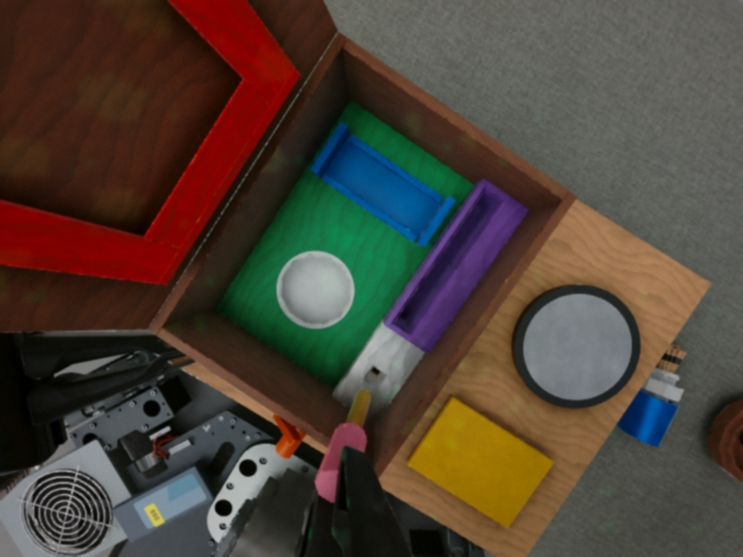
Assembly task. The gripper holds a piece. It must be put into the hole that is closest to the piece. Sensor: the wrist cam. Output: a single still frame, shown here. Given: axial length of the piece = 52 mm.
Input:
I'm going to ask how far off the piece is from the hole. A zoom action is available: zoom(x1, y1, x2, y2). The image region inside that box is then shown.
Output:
zoom(300, 320, 420, 440)
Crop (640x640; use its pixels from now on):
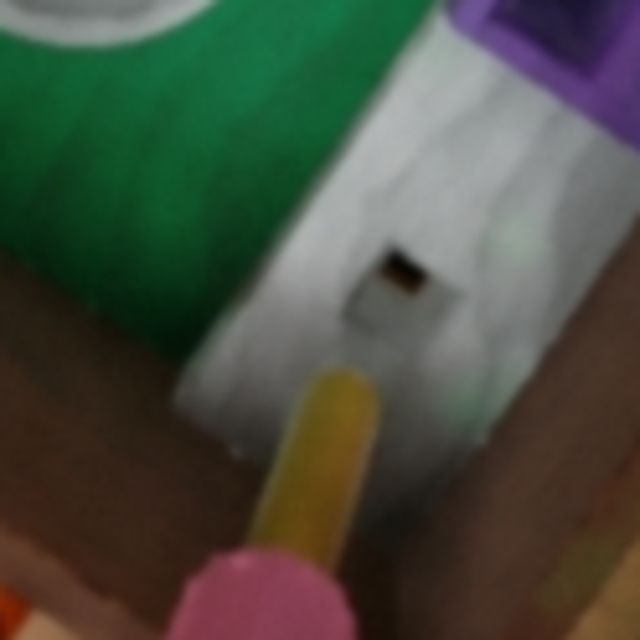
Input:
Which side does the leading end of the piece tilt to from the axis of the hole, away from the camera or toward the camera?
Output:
Toward
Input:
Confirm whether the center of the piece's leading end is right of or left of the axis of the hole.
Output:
Left
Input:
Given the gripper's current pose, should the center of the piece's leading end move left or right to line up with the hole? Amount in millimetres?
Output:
Right, 4.5 mm
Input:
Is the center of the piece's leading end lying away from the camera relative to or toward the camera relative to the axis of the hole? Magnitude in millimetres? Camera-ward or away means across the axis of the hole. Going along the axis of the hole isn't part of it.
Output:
Toward, 0.6 mm
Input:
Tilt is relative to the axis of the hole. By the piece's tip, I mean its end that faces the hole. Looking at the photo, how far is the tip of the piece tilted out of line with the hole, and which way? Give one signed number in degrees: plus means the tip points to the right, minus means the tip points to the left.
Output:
8°
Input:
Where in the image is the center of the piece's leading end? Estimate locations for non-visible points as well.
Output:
x=346, y=385
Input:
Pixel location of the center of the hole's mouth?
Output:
x=404, y=304
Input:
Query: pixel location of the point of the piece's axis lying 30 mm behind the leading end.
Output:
x=266, y=630
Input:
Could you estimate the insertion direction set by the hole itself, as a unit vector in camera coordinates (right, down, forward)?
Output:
[0.01, -0.06, 1.00]
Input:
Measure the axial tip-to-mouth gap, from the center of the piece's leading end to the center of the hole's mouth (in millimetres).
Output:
21.9 mm
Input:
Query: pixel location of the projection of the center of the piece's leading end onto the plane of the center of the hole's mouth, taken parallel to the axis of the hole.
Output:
x=354, y=295
